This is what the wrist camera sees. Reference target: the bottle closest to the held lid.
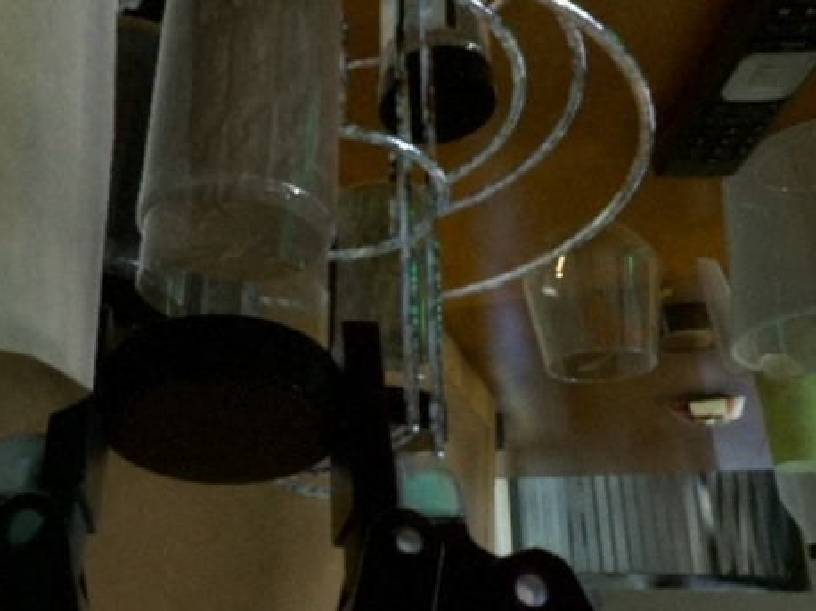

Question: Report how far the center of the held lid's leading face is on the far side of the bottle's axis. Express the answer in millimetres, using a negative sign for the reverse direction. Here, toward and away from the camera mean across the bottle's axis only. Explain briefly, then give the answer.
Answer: Leading end at [223, 380], bottle at [235, 244]
Gap along the axis ≈ 31.7 mm
Pushed straight on, it lands at [234, 237]
Its miss has a component of 7.1 px toward the camera
Scale that way ≈ 2.27 px/mm
Offset = 7.1 / 2.27 = 3.1 mm
So: -3.1
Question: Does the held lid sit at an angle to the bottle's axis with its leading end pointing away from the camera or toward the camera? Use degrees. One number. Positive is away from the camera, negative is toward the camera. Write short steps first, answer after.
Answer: If it were straight, the held lid would be seen about 72° from end-on
It's seen about 59° from end-on
Its tail end leans 72 - 59 = 13° toward the camera, so its leading end points away from the camera
So: 13
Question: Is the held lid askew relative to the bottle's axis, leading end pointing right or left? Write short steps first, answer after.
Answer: Leading end at [223, 380]
10 mm back along its center line: [221, 426]
If it were straight, that would be at [219, 430]
The difference has a component of 1.5 px right
At about 5.31 px/mm, that's 1.5 / 5.31 = 0.3 mm
Its tail end leans asin(0.3 / 10) = 2° that way, so its leading end points left
So: Left
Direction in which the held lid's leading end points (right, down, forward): [0.02, -0.82, 0.57]
